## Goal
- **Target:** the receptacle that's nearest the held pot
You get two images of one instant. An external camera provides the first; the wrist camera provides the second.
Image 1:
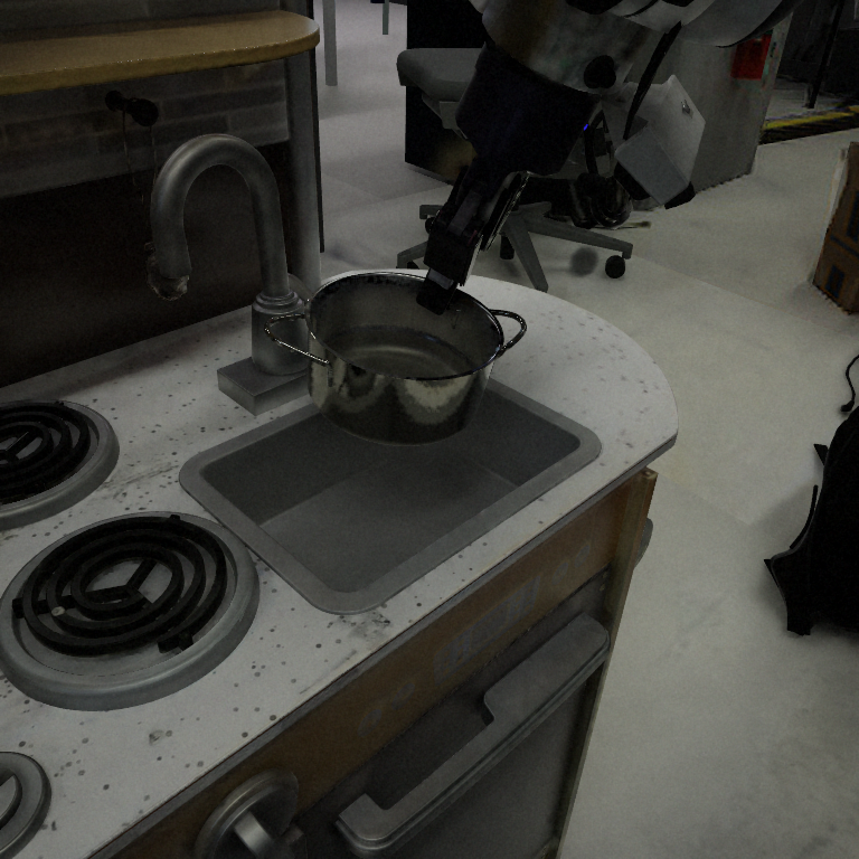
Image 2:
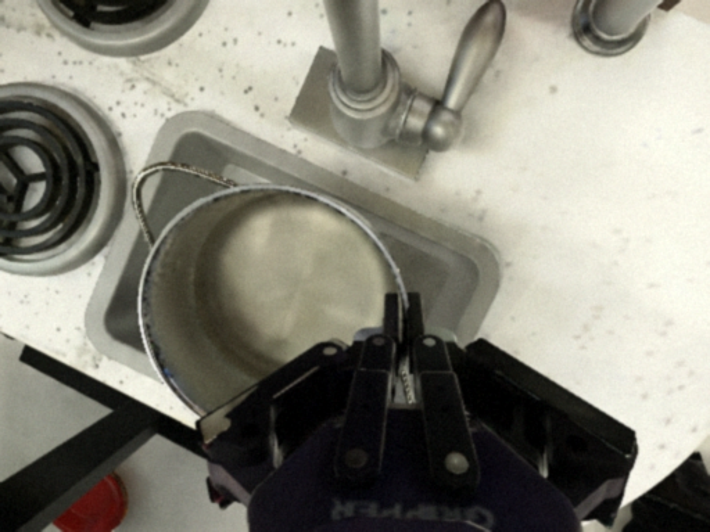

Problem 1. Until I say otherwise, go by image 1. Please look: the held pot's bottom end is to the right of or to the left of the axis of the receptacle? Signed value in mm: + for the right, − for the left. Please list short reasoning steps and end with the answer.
Leading end at (392, 397), receptacle at (399, 454)
Gap along the axis ≈ 33.2 mm
Pushed straight in, it lands at (392, 436)
Its miss has a component of 6.6 px to the left
Scale that way ≈ 1.42 px/mm
Offset = 6.6 / 1.42 = 4.6 mm
So: -4.6

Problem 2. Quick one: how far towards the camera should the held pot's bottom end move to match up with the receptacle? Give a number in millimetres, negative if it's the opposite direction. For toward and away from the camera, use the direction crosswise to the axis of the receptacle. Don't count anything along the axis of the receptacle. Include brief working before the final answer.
Image 1: leading end at (392, 397), receptacle at (399, 454)
Image 2: leading end at (300, 288), receptacle at (284, 300)
Let g be the gap along the axis, d the offset away from image 1's camera, and s the offset to the right in image 1
s ≈ -4.6 mm
In image 1 it looks 39.4 mm out along the axis: 0.81 g + 0.59 d = 39.4
In image 2 it looks -11.7 mm out along the axis: 0.28 g - 0.95 d + 0.16 s = -11.7
Solving: g = 33.1 mm, d = 21.3 mm
So: 21.3

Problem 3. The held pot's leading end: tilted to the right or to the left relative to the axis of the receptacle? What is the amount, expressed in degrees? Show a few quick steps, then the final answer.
Leading end at (392, 397)
50 mm back along its center line: (403, 336)
If it were straight, that would be at (393, 332)
The difference has a component of 9.8 px to the right
At about 1.53 px/mm, that's 9.8 / 1.53 = 6.4 mm
Its back end leans asin(6.4 / 50) = 7° that way, so its leading end points to the left
So: 7° left

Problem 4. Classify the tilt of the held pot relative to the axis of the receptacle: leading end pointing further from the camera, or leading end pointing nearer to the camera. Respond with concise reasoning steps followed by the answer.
If it were straight, the held pot would be seen about 58° from end-on
It's seen about 54° from end-on
Its back end leans 58 - 54 = 4° nearer to the camera, so its leading end points further from the camera
So: Further
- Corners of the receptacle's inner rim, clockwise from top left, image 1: (193, 469), (434, 359), (589, 441), (344, 599)
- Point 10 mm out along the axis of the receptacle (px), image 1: (399, 442)
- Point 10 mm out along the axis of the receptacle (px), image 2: (281, 302)
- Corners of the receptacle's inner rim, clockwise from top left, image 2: (183, 124), (487, 267), (384, 472), (98, 330)
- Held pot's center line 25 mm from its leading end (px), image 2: (290, 300)
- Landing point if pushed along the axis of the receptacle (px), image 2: (310, 282)

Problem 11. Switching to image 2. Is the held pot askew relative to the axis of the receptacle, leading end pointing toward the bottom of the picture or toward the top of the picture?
Up

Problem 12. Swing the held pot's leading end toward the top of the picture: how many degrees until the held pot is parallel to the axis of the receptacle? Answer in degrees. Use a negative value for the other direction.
-8

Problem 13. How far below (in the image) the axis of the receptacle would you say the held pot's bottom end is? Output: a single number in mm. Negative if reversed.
-12.3

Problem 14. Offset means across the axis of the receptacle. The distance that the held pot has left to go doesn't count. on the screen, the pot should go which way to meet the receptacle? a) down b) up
a
